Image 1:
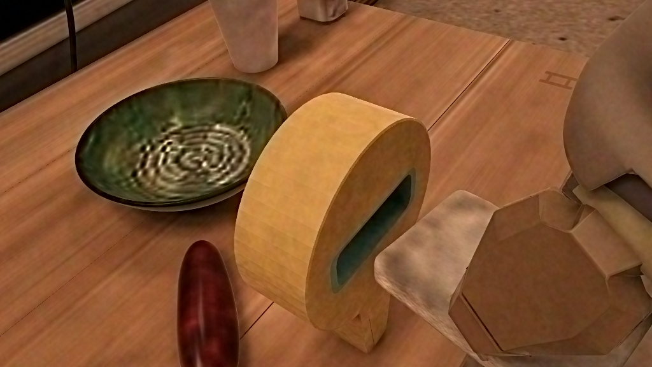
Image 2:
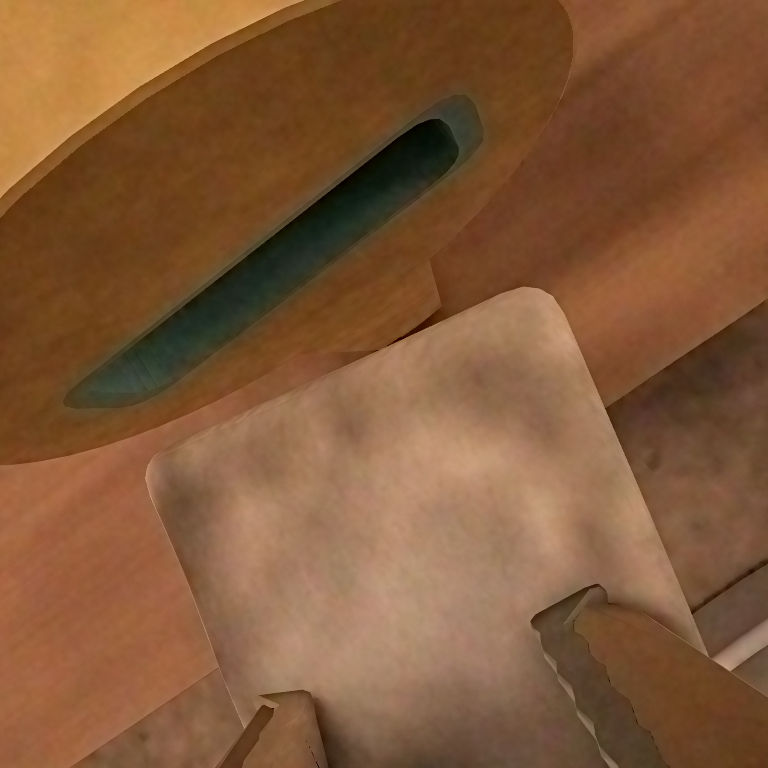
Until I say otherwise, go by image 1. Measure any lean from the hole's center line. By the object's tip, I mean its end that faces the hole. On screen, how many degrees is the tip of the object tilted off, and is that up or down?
10°, up

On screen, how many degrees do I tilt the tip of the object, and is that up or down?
10°, down

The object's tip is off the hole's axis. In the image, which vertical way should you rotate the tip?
Down

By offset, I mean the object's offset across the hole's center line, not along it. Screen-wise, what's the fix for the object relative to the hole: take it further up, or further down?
Take it further down on the screen.

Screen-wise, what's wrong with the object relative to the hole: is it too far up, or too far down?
It's too far up on the screen.

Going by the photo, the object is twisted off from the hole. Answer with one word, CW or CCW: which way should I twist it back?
CW

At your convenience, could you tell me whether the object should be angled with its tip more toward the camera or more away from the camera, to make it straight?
Toward

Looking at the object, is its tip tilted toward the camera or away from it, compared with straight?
away

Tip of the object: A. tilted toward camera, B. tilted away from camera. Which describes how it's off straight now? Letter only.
B

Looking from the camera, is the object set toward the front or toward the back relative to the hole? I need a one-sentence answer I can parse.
It is set toward the front.

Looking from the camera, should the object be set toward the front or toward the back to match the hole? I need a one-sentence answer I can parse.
It should be set toward the back.

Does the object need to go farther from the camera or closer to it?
Farther from the camera, by 7.3 mm.
